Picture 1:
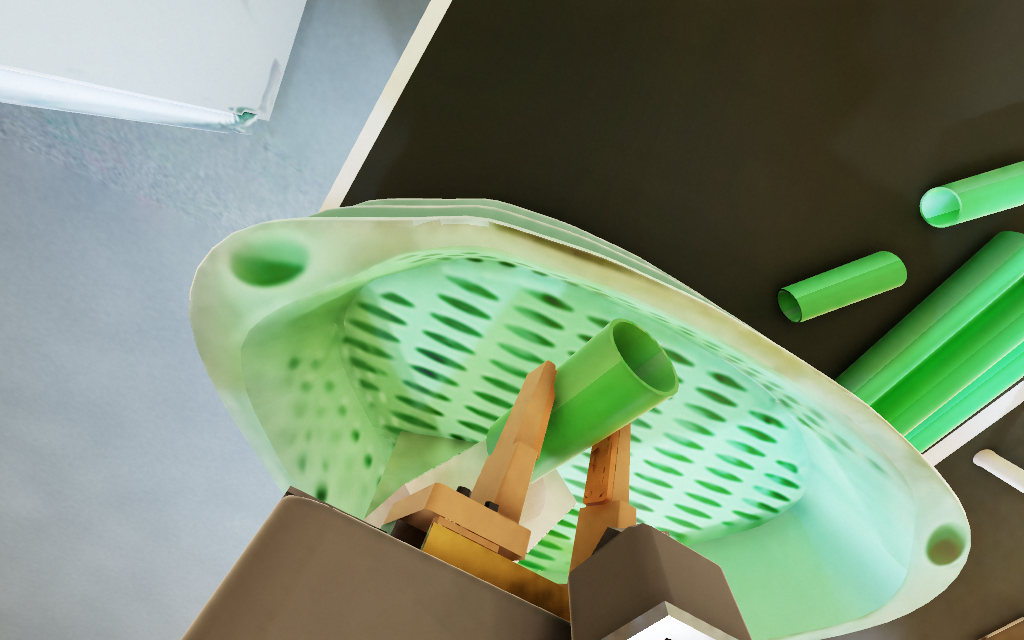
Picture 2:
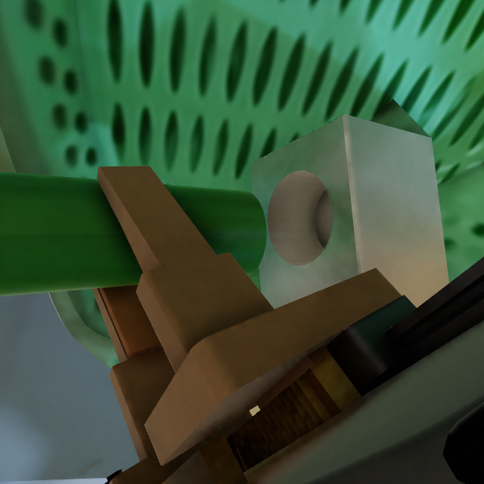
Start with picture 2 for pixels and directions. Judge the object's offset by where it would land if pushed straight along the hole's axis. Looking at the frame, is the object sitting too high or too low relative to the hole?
Too low
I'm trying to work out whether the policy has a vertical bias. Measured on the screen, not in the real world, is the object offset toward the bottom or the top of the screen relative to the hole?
Bottom
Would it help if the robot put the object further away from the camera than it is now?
No
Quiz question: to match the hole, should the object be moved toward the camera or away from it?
Toward it
